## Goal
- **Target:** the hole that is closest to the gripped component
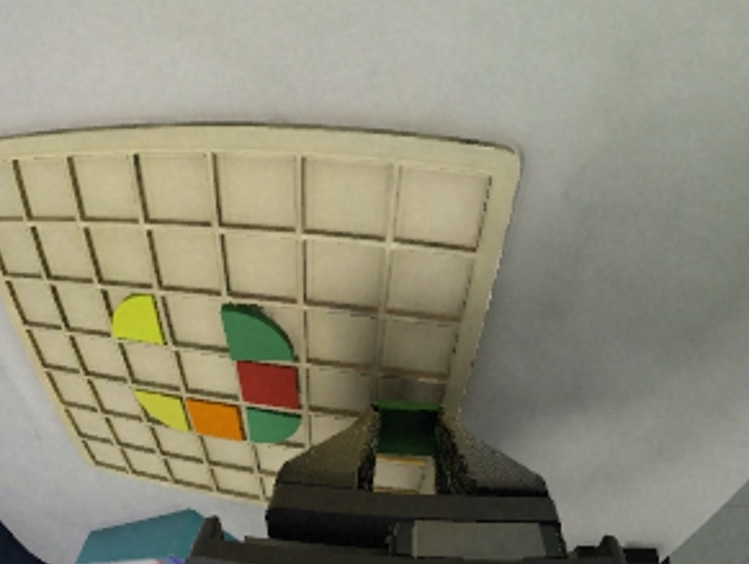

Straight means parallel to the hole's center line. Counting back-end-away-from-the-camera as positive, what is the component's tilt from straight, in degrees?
-7 degrees
